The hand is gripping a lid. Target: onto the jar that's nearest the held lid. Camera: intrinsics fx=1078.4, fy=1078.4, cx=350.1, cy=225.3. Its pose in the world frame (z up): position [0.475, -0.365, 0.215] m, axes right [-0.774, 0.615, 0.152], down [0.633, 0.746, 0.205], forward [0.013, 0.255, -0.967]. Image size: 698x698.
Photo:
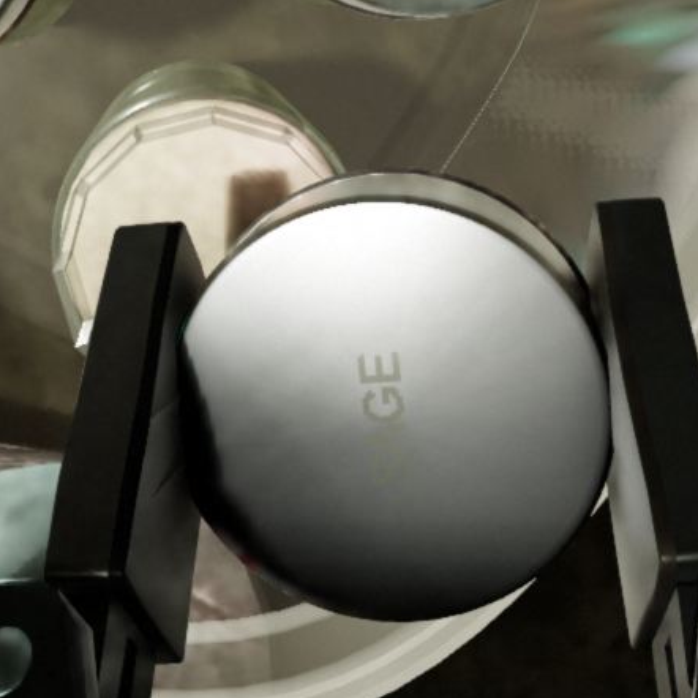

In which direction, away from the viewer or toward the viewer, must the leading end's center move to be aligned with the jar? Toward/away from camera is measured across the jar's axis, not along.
toward
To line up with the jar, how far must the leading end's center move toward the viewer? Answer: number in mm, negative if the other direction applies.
13.2
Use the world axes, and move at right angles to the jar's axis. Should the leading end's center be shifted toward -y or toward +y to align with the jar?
-y
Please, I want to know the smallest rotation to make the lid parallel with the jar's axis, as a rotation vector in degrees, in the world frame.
[-10, -12, 0]
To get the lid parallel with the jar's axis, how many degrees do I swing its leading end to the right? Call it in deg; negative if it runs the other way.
-15
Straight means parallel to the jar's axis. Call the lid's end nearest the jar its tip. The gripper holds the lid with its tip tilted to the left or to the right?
The tip is tilted to the right.
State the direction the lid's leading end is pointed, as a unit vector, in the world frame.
[-0.21, 0.18, -0.96]
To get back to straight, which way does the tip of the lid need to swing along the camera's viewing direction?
Toward the camera
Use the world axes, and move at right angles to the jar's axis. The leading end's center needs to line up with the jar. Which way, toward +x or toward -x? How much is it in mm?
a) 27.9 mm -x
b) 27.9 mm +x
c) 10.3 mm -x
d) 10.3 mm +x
d
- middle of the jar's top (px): (213, 269)
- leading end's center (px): (397, 370)
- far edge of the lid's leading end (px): (458, 555)
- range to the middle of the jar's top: 13.2 cm
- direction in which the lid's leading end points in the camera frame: [0.12, -0.19, 0.97]
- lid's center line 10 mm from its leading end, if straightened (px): (416, 404)
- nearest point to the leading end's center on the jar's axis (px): (218, 312)
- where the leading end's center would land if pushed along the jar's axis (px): (368, 321)
